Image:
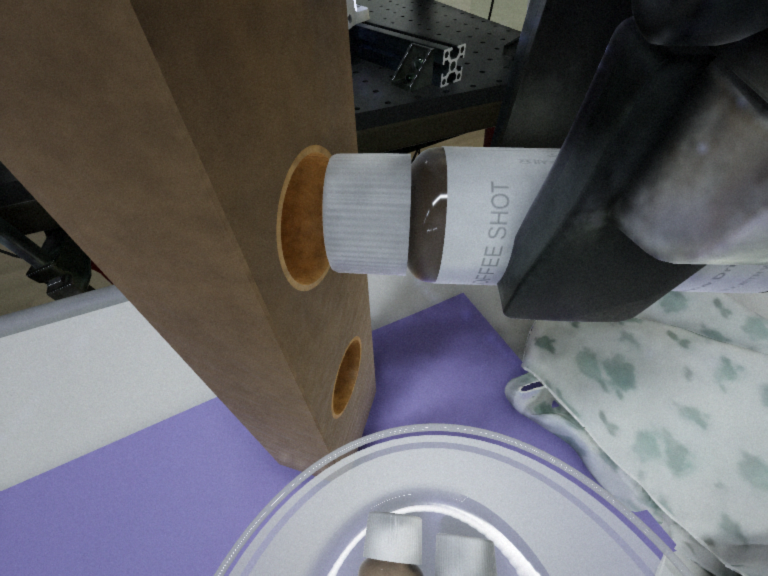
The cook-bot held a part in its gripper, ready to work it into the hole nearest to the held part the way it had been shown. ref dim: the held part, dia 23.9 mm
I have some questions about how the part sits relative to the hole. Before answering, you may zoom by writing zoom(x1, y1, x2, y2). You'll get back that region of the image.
zoom(160, 0, 540, 380)
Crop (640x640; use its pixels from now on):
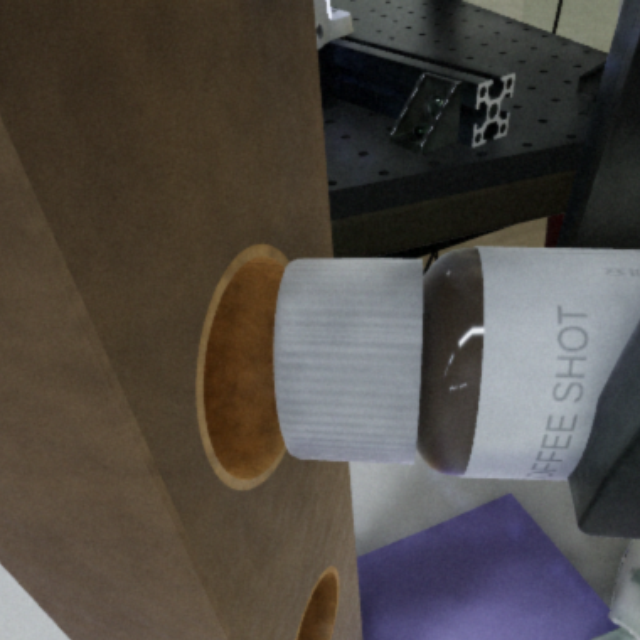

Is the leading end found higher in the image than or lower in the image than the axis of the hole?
Higher

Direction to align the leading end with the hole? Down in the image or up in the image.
Down

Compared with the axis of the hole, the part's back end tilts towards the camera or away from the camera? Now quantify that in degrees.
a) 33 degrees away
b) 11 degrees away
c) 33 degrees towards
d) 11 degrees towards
b

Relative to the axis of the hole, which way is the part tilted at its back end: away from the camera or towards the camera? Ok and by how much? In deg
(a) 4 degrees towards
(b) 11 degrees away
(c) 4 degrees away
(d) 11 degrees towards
b

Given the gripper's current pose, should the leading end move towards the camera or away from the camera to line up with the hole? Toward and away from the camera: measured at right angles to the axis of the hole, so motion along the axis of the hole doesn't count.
Away

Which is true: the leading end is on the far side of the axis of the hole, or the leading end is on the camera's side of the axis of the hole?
Camera's side

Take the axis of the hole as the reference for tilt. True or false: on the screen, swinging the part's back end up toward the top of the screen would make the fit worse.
True

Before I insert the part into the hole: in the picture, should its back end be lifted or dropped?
Dropped

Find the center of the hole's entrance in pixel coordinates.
[263, 373]

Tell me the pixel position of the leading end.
[293, 362]

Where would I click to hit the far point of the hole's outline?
[303, 378]

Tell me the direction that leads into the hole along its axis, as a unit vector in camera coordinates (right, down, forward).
[-0.96, -0.19, 0.20]

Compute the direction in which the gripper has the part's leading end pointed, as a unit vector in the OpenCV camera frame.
[-1.00, -0.03, 0.03]

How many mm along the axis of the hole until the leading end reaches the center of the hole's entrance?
4.1 mm

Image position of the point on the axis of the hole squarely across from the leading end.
[296, 379]

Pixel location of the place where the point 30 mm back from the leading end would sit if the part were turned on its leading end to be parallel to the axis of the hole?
[577, 405]

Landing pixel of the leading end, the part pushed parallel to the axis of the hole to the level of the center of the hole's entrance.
[259, 357]

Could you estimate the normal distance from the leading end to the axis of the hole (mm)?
2.3 mm
